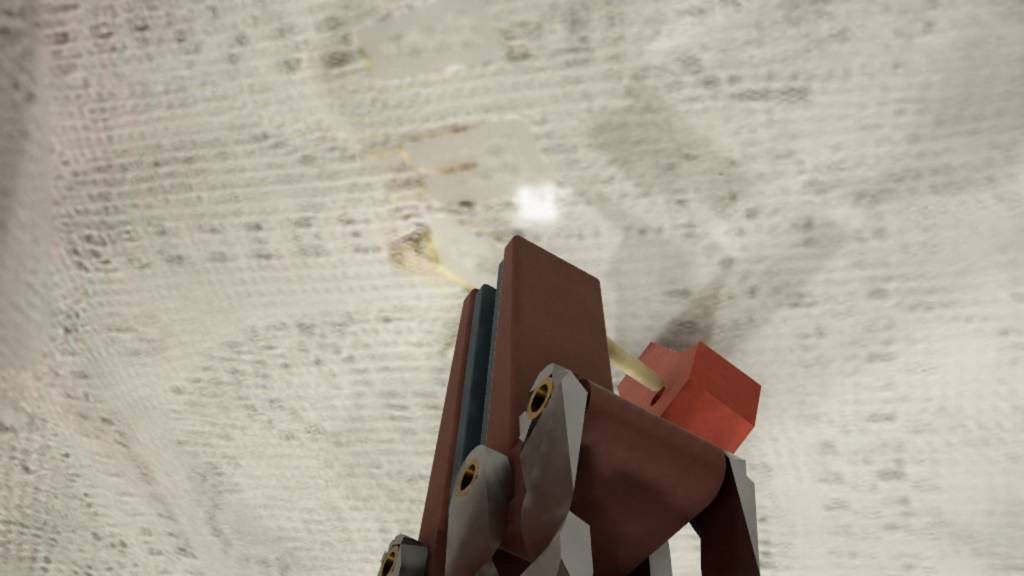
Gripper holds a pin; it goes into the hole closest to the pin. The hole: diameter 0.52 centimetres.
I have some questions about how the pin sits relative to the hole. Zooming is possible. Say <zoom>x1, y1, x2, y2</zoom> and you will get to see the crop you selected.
<zoom>590, 300, 710, 420</zoom>
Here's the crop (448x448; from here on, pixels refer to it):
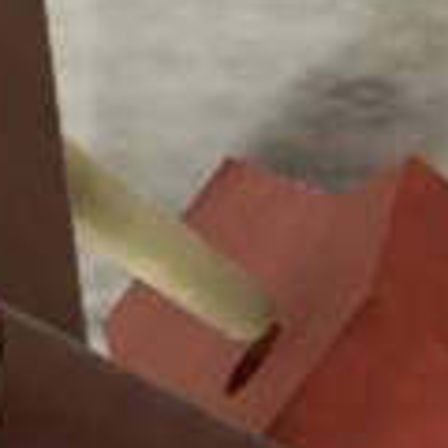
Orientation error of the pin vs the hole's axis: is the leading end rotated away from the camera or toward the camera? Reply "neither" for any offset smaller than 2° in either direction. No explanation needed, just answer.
away
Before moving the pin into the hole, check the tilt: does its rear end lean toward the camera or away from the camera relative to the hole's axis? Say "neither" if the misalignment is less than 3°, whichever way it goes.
toward
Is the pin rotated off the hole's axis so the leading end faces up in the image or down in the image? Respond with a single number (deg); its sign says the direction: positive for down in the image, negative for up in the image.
-1
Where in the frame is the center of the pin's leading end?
(262, 322)
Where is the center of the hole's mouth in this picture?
(252, 359)
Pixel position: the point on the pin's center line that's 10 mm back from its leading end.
(129, 229)
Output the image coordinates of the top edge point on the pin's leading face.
(279, 297)
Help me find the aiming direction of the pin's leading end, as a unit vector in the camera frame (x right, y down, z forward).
[0.79, 0.56, 0.25]
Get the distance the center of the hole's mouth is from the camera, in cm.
21.0 cm
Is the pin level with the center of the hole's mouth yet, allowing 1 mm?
yes
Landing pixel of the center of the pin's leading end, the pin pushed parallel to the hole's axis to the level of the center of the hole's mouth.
(273, 331)
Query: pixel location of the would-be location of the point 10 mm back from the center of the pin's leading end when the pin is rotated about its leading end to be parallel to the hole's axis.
(122, 220)
